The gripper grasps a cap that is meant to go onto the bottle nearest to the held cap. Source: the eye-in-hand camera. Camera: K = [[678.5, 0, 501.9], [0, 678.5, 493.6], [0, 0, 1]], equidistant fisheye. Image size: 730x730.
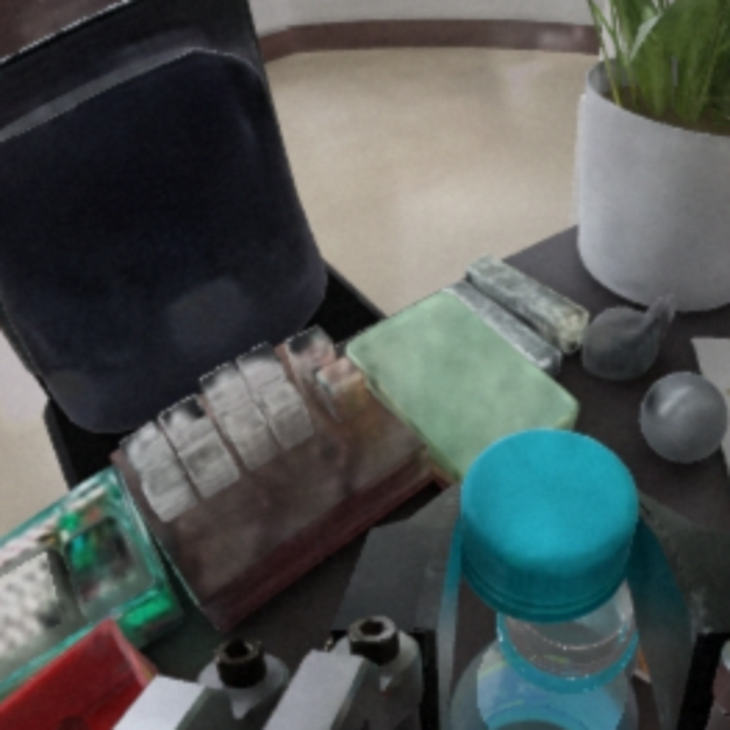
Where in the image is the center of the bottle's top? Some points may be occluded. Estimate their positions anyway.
(575, 593)
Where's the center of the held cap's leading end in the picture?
(544, 546)
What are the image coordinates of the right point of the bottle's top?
(639, 604)
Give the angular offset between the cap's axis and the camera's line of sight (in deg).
32.0°
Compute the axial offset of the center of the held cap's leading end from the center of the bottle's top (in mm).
5.2 mm
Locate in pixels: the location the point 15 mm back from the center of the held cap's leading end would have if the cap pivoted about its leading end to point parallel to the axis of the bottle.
(549, 502)
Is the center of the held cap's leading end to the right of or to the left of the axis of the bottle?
left
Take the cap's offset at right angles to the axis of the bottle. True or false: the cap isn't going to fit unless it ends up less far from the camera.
True
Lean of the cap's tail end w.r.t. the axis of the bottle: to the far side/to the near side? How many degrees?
far side, 2.7°
